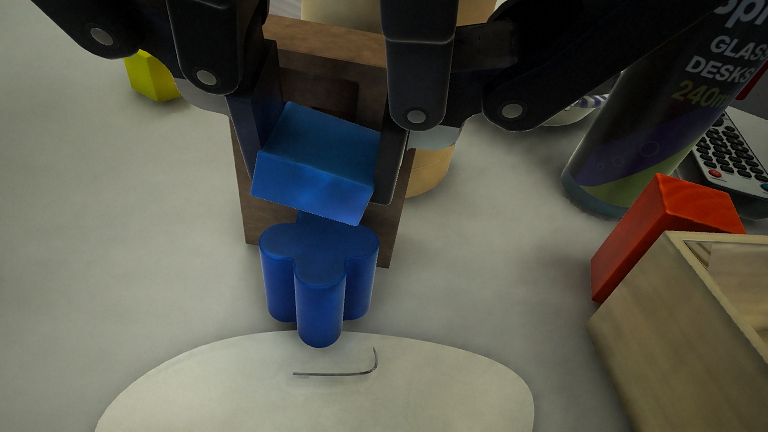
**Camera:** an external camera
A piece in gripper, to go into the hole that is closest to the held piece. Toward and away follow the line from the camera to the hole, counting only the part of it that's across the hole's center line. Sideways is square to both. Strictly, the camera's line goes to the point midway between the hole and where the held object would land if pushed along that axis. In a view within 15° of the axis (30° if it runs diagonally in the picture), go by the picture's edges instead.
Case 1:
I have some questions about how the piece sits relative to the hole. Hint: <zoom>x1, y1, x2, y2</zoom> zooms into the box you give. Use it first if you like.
<zoom>130, 0, 470, 340</zoom>
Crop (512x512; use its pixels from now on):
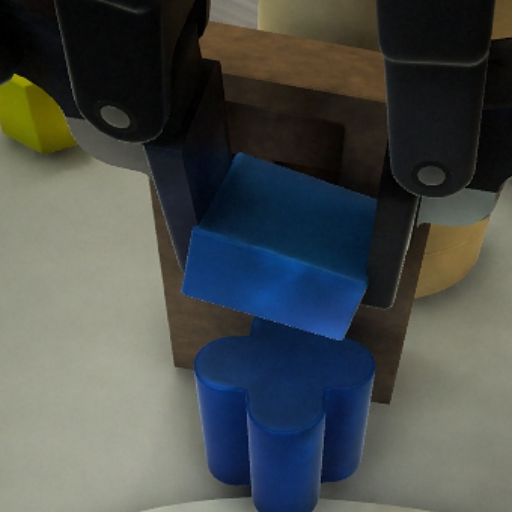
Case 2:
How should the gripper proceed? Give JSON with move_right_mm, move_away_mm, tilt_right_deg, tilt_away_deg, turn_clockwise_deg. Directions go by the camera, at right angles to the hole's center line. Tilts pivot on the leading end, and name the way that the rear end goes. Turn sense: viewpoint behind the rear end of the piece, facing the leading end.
{"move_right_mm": -13.3, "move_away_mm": -1.7, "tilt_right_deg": -1, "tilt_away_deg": 1, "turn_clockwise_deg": -11}
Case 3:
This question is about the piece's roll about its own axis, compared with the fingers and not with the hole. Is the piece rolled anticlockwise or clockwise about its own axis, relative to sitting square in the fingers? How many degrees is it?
10 deg clockwise
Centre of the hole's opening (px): [261, 151]
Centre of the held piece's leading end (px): [303, 205]
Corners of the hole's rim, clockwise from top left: [176, 91], [345, 122], [337, 204], [184, 177]
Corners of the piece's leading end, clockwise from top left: [236, 147], [385, 198], [362, 257], [224, 212]
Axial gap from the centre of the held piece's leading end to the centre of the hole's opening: 9.6 mm
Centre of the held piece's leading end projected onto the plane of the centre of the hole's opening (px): [311, 184]
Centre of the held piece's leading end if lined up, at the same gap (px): [250, 171]
